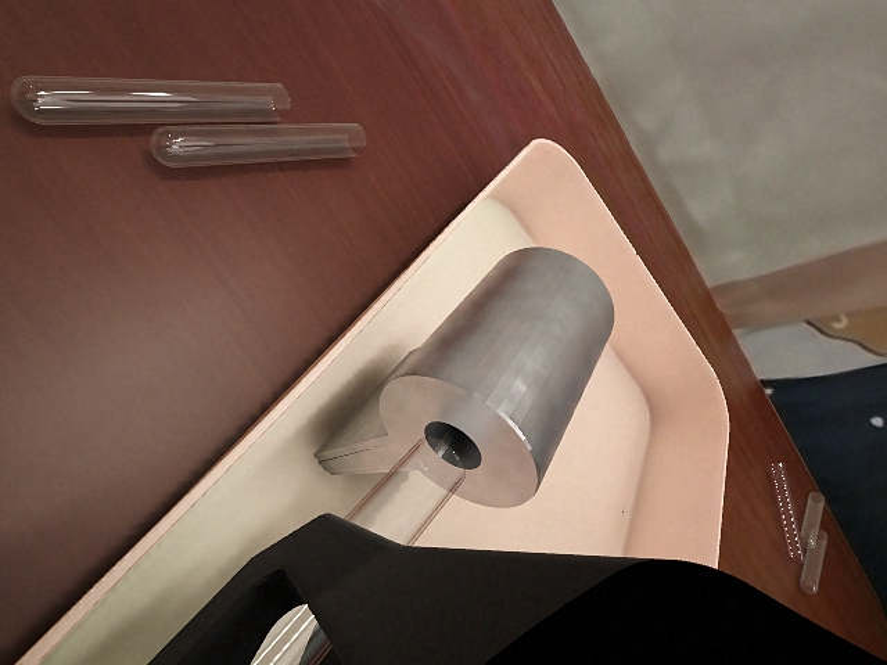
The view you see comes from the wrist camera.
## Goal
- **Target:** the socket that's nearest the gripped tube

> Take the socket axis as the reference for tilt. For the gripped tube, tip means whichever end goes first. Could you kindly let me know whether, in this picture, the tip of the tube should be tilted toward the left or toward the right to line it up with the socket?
The tip should be tilted toward the left.
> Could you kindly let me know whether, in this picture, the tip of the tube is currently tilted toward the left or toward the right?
The tip is tilted toward the right.
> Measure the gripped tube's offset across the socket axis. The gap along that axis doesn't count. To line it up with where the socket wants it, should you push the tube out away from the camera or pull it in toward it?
Pull in
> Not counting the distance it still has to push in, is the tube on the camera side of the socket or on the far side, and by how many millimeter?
On the far side, 2.3 mm.
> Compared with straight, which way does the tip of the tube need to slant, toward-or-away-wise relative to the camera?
Toward the camera
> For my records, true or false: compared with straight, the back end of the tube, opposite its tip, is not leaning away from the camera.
True
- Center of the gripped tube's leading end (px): (440, 460)
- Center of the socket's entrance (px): (452, 446)
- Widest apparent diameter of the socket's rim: 67 px
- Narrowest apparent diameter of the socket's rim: 34 px
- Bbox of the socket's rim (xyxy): [424, 421, 481, 469]
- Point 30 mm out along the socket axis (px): (357, 585)
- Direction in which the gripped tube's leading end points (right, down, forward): [0.56, -0.45, 0.70]
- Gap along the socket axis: 2.8 mm
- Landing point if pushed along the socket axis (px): (447, 450)
